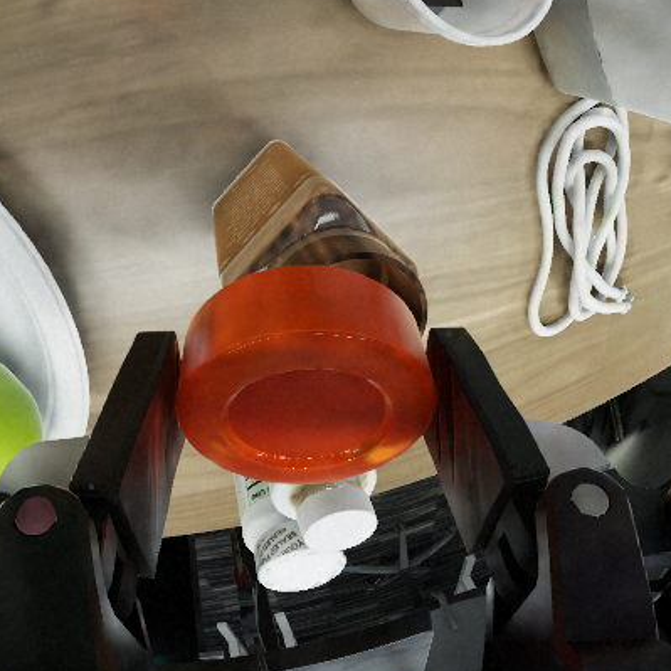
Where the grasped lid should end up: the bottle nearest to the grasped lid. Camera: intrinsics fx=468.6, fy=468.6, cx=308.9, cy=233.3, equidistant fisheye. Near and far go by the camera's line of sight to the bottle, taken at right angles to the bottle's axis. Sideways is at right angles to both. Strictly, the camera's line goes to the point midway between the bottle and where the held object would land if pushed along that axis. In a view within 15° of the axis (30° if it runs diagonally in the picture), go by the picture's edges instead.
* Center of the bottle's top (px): x=352, y=329
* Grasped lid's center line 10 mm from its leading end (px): x=306, y=402
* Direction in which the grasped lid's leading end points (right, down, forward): [-0.06, -0.52, 0.85]
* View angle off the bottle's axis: 37 degrees
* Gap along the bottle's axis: 14 mm
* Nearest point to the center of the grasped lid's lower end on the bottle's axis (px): x=374, y=365
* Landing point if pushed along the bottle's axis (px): x=288, y=322
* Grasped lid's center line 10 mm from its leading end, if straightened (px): x=316, y=393
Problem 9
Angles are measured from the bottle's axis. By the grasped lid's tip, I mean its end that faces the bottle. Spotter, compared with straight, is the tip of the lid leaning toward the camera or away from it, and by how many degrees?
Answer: Toward the camera, 7°
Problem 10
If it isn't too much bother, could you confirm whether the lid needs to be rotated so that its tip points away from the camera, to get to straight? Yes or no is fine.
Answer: Yes
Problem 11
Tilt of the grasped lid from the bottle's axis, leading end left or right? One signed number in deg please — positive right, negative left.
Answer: 13
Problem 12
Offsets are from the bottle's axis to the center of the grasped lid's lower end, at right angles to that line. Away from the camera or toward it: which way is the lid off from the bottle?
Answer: toward
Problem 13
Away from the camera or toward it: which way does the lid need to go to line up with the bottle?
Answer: away
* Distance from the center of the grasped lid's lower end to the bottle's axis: 15 mm
